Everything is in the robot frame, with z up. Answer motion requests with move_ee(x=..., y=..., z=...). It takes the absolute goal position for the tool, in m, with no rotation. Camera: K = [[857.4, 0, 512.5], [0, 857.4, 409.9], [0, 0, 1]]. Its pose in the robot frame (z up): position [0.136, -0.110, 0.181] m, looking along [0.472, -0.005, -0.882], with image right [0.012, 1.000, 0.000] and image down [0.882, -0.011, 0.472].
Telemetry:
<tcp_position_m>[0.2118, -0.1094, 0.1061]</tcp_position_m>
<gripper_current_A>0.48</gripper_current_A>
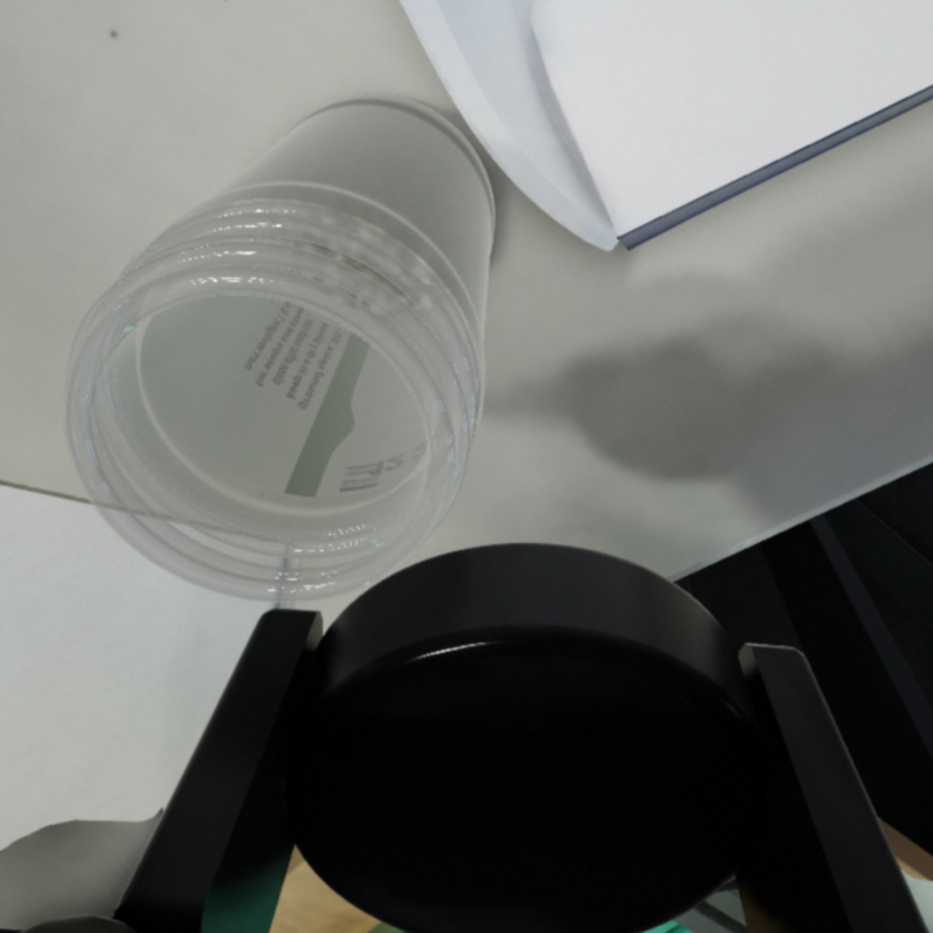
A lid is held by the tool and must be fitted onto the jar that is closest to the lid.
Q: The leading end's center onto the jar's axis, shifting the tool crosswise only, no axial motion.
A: move_ee(x=0.1833, y=-0.1382, z=0.1061)
